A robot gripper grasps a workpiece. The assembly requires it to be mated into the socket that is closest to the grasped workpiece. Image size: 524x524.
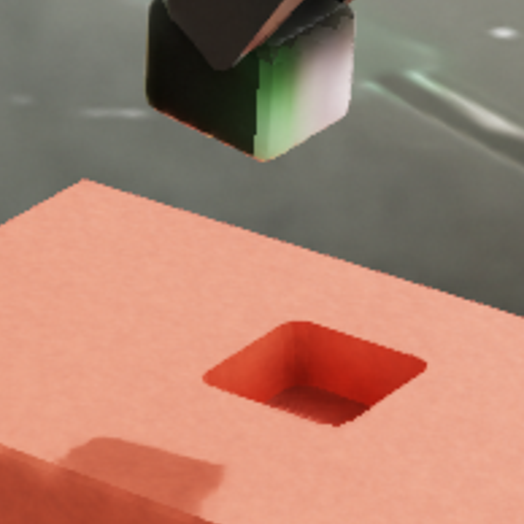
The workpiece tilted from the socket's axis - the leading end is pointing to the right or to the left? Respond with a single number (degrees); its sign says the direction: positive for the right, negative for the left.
-6.2
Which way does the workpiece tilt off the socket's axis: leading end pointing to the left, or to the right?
Left
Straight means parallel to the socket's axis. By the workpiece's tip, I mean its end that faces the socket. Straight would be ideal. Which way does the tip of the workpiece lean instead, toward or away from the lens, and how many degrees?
Away from the lens, 7.2°
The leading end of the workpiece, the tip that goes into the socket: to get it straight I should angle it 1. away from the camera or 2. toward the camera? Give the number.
2
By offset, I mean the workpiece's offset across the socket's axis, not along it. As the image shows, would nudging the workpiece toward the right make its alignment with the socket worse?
No
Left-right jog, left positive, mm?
-4.4 mm
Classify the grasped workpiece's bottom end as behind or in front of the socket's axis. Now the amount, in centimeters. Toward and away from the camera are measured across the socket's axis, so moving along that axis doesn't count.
In front, 0.12 cm
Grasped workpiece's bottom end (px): [246, 113]
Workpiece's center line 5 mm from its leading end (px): [249, 62]
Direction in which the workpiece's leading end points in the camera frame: [-0.09, 0.79, 0.60]
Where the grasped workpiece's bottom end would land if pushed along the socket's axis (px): [264, 381]
